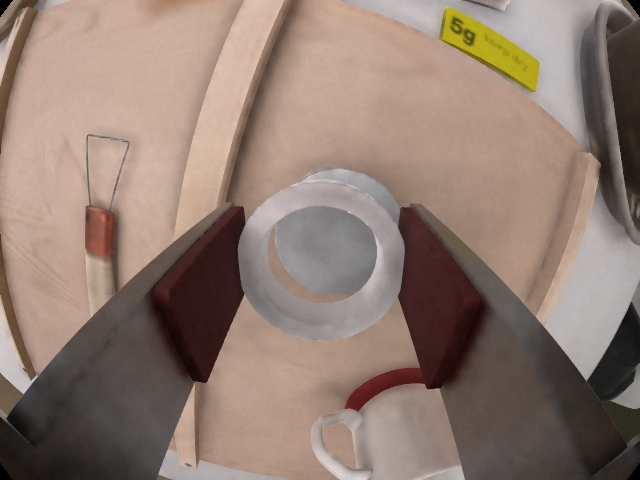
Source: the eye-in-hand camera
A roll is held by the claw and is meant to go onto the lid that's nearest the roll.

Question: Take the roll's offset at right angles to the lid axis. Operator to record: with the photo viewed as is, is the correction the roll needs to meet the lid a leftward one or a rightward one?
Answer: Rightward
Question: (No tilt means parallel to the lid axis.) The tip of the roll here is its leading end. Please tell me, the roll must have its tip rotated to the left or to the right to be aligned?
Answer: To the left.
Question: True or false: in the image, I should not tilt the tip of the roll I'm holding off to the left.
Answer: False
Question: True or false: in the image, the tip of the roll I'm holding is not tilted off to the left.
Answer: True
